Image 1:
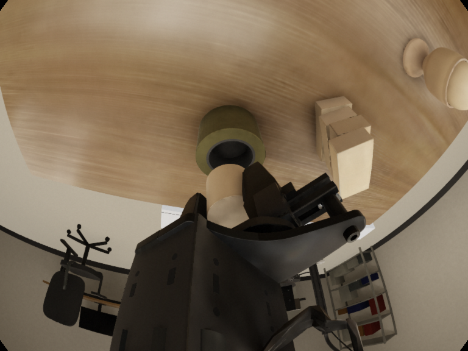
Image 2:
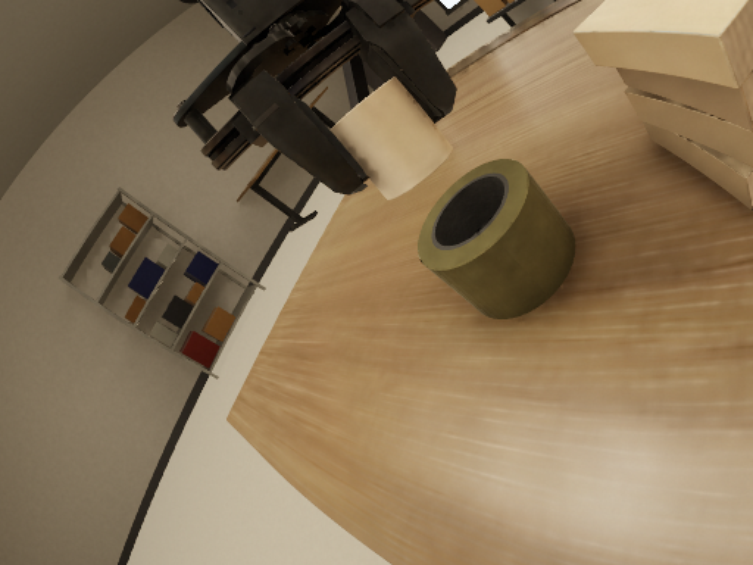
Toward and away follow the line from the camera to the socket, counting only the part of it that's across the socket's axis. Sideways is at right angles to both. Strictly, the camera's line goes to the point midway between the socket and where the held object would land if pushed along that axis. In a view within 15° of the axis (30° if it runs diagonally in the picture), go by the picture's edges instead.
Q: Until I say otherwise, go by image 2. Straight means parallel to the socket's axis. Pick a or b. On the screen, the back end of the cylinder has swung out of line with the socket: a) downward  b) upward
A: b

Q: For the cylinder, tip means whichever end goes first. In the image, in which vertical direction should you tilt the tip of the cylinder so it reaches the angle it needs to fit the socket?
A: Up

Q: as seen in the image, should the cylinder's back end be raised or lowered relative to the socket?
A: it should be lowered.

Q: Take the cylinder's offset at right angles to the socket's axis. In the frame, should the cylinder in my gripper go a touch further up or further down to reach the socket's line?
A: up

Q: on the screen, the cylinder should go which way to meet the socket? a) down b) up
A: b

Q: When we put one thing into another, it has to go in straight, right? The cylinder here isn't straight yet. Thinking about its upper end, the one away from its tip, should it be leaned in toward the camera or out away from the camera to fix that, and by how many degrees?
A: In toward the camera, 9 degrees.
